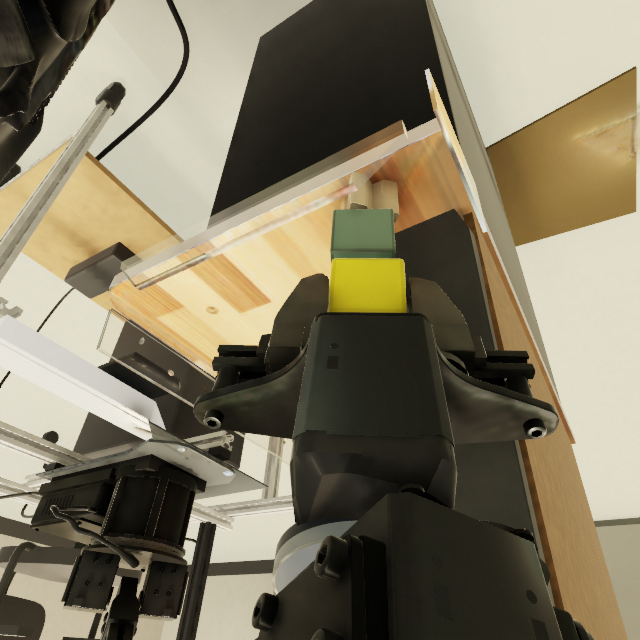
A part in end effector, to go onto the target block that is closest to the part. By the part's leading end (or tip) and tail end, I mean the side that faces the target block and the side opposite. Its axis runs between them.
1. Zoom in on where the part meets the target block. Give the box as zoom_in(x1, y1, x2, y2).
zoom_in(270, 210, 430, 370)
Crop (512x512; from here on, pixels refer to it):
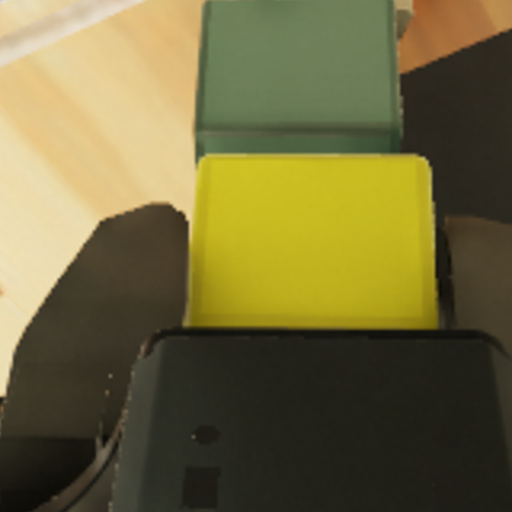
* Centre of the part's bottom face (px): (307, 305)
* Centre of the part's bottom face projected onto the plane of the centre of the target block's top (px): (307, 208)

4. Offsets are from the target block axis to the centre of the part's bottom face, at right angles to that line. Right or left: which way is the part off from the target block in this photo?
It's off to the right.

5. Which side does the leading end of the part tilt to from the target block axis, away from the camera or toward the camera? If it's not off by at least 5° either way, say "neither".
neither
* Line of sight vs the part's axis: 50°
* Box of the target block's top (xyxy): [190, 129, 404, 272]

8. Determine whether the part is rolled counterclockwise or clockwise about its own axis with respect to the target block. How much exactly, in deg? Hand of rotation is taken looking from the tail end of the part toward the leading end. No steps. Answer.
Clockwise, 1°
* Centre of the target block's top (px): (296, 204)
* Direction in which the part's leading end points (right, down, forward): [0.07, -0.79, 0.62]
